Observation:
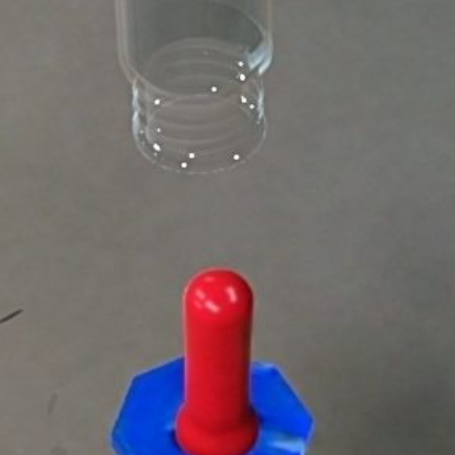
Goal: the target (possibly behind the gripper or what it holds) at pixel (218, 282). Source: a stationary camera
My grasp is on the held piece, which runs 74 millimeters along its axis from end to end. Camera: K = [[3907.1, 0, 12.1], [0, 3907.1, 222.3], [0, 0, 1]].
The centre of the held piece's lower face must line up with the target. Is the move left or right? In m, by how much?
Right, 0.004 m
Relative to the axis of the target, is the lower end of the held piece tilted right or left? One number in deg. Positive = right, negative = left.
2
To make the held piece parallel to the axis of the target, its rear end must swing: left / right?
Right
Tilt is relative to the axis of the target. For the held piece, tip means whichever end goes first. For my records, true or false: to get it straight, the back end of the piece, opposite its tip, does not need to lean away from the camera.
True
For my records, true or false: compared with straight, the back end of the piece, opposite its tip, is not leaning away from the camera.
False
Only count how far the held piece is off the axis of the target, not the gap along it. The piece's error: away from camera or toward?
Away from the camera.
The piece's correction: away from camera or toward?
Toward the camera.
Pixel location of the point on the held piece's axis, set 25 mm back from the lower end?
(194, 21)
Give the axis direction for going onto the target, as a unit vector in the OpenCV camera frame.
[0.03, 0.66, 0.75]
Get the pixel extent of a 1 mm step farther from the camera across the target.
4.2
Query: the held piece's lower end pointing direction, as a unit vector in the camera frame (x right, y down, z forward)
[0.07, 0.74, 0.67]
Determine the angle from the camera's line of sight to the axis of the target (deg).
41°
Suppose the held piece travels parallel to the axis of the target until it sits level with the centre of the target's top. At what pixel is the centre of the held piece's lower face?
(199, 261)
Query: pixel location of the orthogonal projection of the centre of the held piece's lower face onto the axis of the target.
(220, 153)
